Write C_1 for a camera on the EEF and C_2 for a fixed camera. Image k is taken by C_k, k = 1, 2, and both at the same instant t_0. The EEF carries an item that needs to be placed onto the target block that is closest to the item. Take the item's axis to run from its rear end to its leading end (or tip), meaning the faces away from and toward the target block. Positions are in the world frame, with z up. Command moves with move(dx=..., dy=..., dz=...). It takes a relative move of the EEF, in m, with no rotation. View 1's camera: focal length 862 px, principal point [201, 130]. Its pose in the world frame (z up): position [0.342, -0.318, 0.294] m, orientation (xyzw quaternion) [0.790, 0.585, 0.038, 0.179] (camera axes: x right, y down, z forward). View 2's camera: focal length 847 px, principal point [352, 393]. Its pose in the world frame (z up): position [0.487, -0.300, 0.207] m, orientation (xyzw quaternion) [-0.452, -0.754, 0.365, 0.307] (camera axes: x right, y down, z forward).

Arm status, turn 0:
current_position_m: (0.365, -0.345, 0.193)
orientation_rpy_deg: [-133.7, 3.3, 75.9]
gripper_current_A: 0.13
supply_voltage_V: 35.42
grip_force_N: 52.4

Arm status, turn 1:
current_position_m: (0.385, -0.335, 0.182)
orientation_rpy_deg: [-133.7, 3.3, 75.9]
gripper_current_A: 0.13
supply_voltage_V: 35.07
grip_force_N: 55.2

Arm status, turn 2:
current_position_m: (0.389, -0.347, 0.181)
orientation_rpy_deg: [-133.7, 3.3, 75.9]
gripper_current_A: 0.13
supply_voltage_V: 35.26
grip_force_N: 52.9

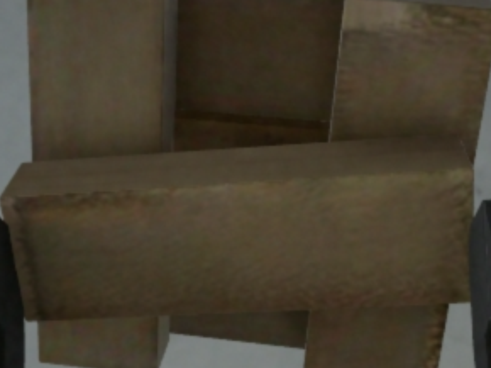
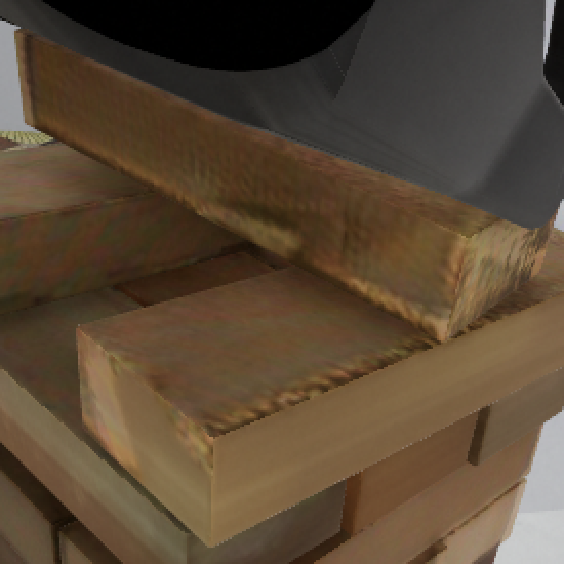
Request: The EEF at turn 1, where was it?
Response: (0.385, -0.335, 0.182)

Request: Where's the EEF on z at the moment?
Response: 0.181 m

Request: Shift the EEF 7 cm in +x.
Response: move(dx=0.070, dy=0.000, dz=0.000)
